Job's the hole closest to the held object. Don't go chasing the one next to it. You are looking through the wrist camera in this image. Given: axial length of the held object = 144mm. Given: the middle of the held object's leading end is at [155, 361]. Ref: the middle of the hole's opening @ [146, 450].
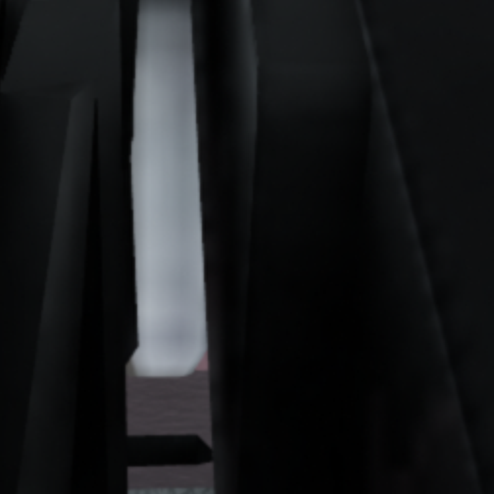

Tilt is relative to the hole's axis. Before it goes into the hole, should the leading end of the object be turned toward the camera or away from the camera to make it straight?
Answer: toward
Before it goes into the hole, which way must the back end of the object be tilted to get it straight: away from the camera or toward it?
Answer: The back end must be tilted 17° away from the camera.
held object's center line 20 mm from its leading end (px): [157, 115]
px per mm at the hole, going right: 14.0
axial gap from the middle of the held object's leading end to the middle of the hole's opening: 6.4 mm
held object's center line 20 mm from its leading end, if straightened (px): [152, 83]
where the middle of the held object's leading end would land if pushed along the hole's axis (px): [156, 448]
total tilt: 17°
